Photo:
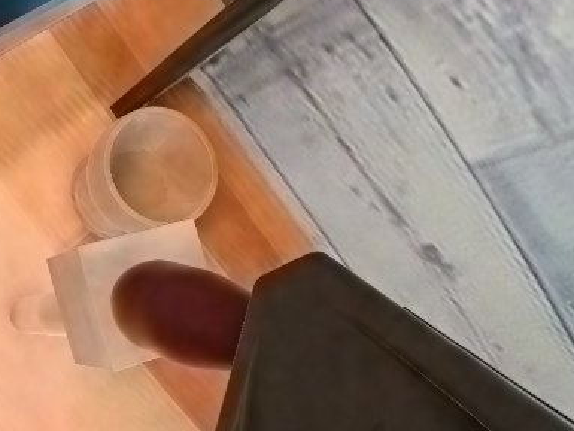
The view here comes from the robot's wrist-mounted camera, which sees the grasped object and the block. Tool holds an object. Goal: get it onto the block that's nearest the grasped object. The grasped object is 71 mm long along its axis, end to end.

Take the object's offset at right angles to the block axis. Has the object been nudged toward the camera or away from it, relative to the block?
Toward it

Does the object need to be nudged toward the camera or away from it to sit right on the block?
Away from it

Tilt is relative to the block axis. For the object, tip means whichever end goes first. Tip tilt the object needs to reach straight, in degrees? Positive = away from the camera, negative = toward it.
+3.6°

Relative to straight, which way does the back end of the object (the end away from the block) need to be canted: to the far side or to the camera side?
Camera side

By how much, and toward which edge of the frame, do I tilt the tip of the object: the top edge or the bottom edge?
11.6° toward the bottom edge

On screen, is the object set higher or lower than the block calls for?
lower

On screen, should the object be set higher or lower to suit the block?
higher
